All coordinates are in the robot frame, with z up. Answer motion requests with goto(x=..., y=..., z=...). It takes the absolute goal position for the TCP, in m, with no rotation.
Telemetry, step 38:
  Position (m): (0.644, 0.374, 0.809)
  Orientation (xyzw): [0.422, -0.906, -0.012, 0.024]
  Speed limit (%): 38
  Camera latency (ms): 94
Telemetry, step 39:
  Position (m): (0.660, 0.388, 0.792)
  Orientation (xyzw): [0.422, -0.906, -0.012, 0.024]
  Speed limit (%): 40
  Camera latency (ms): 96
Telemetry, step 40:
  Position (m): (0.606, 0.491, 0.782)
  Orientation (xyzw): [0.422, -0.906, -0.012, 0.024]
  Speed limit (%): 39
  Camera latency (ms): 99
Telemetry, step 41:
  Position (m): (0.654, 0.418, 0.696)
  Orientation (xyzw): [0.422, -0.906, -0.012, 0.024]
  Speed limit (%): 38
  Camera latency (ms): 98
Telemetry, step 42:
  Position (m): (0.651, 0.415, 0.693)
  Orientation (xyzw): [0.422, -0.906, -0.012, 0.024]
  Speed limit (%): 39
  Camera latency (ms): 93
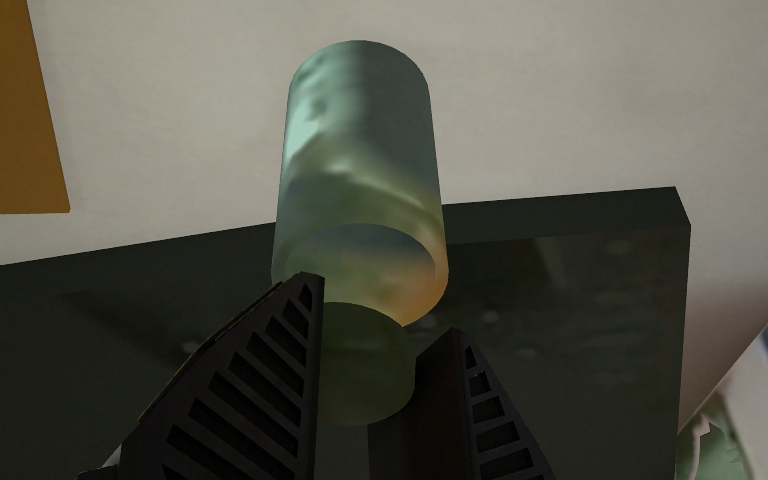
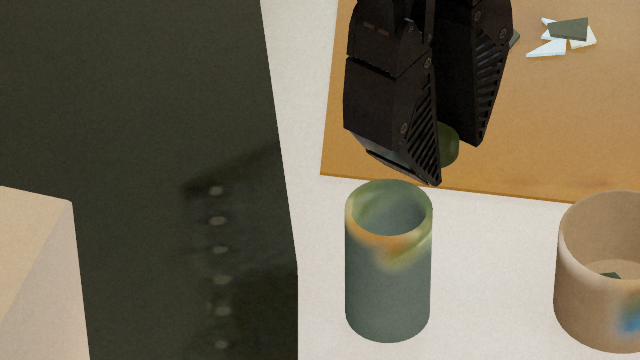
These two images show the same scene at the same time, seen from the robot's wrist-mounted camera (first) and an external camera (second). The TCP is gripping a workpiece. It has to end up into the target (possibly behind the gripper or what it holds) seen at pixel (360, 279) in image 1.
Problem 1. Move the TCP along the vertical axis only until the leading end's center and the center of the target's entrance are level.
goto(x=0.651, y=0.415, z=0.661)

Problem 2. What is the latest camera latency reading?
93 ms
